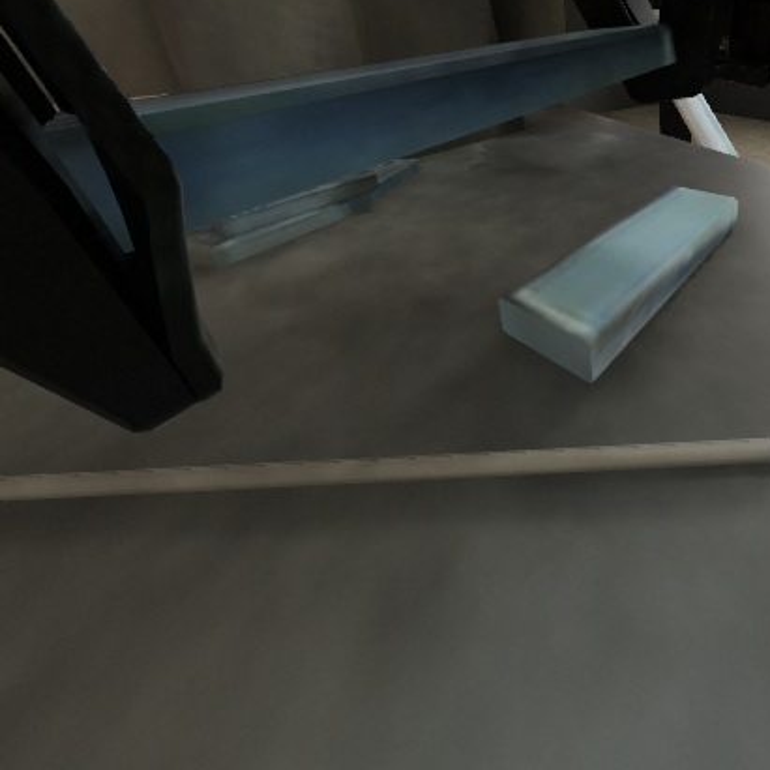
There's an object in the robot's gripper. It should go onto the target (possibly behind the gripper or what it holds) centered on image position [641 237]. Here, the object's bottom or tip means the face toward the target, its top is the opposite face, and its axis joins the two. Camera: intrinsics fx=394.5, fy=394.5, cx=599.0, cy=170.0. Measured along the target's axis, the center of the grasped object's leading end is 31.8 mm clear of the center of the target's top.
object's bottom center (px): (491, 105)
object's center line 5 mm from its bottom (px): (482, 64)
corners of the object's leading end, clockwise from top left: (104, 192), (591, 65), (679, 64), (116, 256)
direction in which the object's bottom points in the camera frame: [0.11, 0.93, 0.36]
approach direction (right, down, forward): [0.05, 0.95, 0.31]
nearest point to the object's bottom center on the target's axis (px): (638, 78)
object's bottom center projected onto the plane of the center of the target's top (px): (521, 320)

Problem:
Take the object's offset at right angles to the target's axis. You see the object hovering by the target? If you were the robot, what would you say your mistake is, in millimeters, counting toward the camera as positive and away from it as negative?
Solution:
+22.7 mm

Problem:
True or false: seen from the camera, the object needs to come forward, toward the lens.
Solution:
False

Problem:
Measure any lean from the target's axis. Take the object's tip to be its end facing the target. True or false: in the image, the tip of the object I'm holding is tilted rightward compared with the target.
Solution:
True

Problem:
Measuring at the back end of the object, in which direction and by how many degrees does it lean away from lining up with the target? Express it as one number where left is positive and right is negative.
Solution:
+3°

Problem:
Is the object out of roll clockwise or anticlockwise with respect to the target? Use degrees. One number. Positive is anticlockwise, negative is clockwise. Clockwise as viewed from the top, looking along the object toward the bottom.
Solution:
-1

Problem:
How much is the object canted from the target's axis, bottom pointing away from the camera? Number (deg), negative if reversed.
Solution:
3

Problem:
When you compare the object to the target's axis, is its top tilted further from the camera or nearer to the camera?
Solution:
nearer

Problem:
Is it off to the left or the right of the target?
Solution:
left

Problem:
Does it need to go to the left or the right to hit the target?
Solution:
right
